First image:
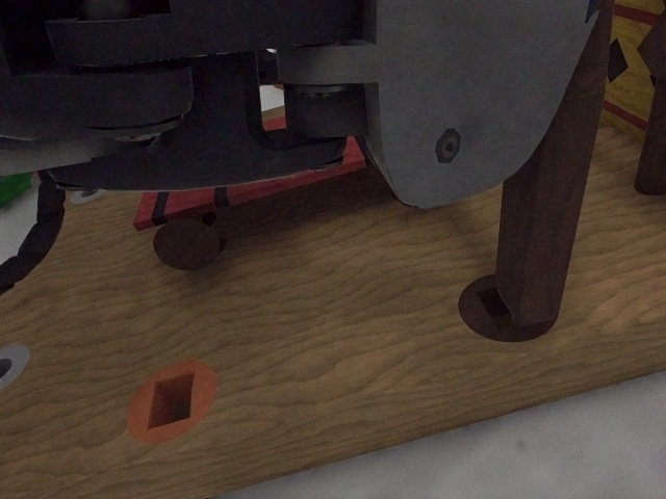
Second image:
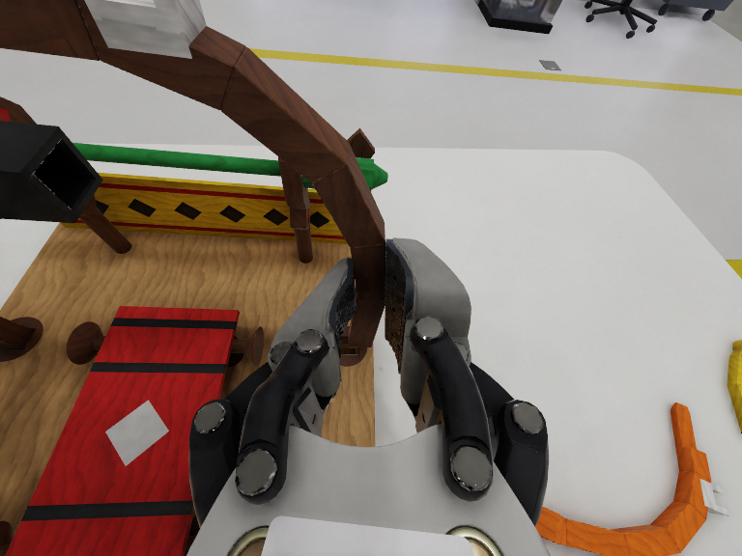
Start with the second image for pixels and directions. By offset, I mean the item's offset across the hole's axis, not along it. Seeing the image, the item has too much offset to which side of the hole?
The right

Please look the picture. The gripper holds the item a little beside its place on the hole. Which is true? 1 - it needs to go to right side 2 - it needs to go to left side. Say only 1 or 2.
2

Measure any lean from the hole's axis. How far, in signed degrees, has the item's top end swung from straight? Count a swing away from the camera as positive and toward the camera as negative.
+4°

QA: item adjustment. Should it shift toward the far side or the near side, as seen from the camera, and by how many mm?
Near side, 3 mm

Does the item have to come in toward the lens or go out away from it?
in
